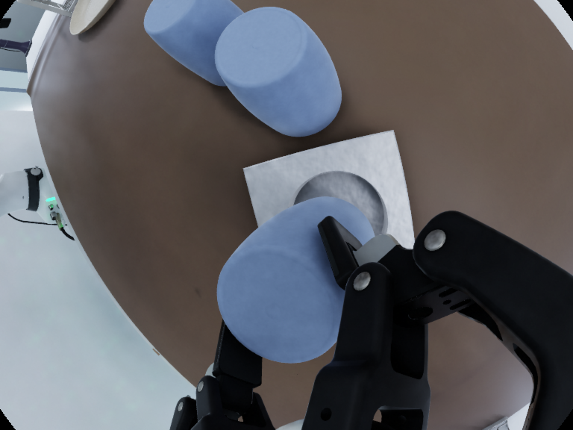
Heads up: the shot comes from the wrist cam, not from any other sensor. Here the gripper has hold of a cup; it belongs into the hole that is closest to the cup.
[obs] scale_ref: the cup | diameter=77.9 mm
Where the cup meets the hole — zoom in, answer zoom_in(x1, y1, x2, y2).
zoom_in(160, 90, 490, 420)
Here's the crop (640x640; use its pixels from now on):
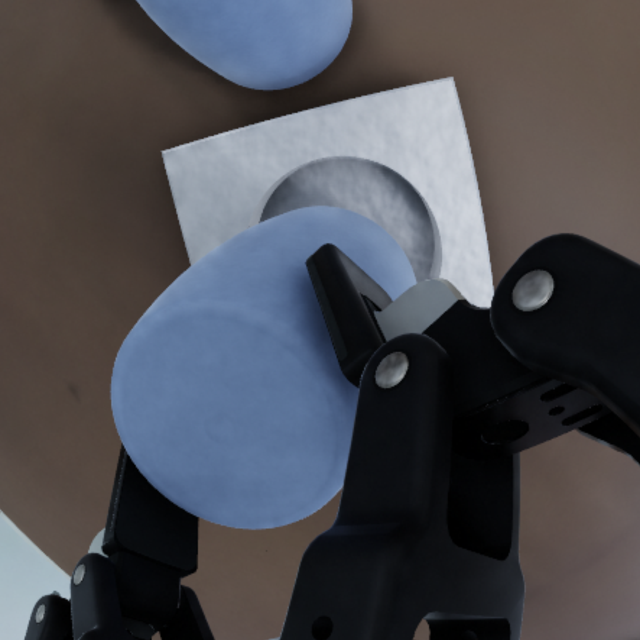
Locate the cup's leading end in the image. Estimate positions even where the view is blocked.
(321, 303)
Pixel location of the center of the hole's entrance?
(342, 258)
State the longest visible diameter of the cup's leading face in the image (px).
190 px
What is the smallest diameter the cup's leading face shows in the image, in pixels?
182 px
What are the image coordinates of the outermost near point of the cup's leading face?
(347, 209)
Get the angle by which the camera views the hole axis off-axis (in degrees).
13°
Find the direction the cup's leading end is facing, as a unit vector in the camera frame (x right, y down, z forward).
[0.34, -0.11, 0.93]
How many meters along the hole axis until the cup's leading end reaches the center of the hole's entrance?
Unclear from nearly end-on: roughly 0.000 to 0.015 m. A side view would settle it.
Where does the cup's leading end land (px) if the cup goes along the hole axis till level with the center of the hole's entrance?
(322, 299)
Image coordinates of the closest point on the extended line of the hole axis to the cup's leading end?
(341, 261)
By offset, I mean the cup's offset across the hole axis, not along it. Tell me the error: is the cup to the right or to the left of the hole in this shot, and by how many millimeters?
To the left, 3 millimeters
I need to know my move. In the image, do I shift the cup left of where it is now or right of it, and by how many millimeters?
Right of it, 3 mm
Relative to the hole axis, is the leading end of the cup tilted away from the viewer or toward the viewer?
away
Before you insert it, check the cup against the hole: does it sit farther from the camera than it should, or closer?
Farther
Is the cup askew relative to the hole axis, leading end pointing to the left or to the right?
right
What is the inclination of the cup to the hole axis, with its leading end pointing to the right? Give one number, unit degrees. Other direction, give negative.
6
